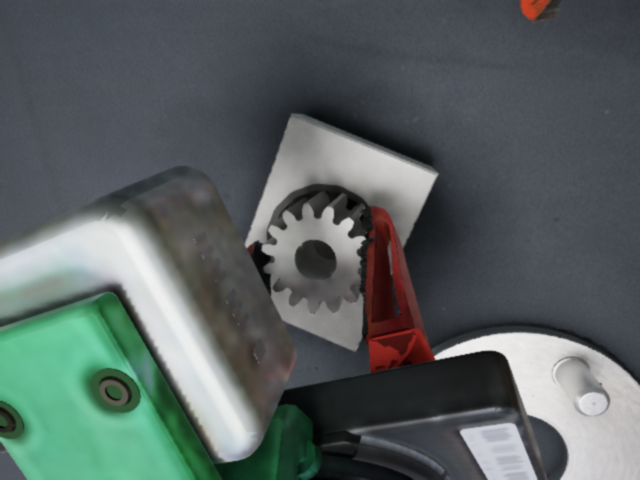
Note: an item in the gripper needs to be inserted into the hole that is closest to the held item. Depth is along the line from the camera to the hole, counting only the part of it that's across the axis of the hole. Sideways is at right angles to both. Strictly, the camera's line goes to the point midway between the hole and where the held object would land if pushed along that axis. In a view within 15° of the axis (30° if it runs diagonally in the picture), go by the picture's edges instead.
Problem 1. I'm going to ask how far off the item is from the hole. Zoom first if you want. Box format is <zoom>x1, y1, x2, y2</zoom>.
<zoom>230, 100, 450, 320</zoom>
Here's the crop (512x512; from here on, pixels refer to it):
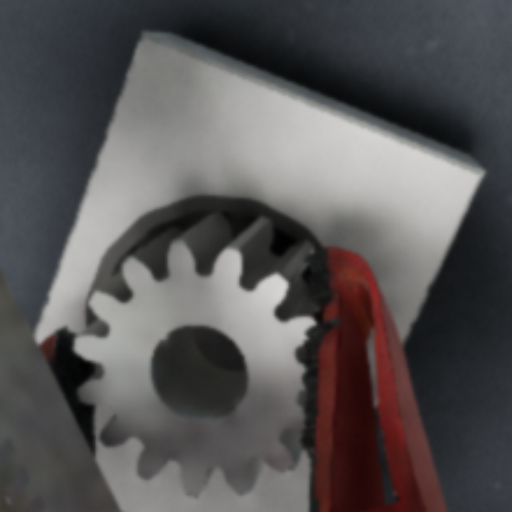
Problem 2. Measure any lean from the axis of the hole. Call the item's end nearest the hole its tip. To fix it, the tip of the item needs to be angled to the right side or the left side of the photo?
It needs to be angled to the left side.
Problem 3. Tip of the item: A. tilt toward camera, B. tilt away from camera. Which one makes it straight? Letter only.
B
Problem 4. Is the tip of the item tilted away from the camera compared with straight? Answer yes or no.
no
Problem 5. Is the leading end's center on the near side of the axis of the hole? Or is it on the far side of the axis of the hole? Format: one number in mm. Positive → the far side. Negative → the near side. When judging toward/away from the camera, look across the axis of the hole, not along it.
-2.8
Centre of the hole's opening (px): (217, 330)
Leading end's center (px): (234, 330)
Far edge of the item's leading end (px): (186, 427)
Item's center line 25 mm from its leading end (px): (199, 373)
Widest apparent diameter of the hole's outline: 240 px
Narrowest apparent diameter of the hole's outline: 230 px
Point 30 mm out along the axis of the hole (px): (192, 378)
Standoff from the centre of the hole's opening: 4.7 mm
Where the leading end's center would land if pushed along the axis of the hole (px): (237, 323)
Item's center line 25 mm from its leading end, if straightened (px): (215, 369)
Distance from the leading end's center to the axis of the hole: 3.9 mm
